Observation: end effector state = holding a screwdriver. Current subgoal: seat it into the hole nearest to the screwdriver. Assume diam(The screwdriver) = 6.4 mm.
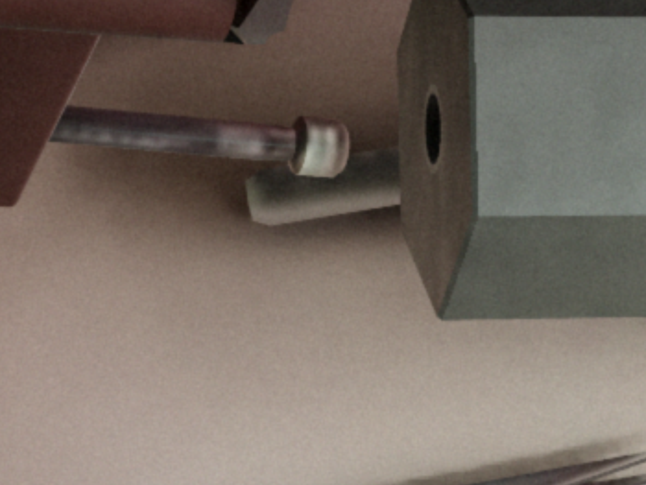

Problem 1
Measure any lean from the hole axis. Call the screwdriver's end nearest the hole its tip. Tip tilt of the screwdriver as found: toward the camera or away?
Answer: As found, the tip is tilted 8° away from the camera.
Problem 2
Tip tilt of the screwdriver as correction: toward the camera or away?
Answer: As correction, the tip should be tilted 8° toward the camera.
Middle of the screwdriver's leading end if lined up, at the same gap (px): (338, 129)
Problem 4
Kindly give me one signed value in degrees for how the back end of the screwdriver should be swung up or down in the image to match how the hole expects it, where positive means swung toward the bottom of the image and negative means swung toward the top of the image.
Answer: +5°
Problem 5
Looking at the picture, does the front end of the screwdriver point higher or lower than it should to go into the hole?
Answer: lower
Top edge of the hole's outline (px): (432, 92)
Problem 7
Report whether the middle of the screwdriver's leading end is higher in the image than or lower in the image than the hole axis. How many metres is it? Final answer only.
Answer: Lower, 0.002 m
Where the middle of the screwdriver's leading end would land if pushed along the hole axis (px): (436, 148)
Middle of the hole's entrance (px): (433, 128)
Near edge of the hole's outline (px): (440, 128)
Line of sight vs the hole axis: 77°
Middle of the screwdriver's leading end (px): (341, 148)
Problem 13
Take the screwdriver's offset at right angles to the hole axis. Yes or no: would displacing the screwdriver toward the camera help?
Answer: No
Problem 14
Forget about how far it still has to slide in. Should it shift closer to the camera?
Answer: No
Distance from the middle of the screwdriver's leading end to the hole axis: 0.003 m
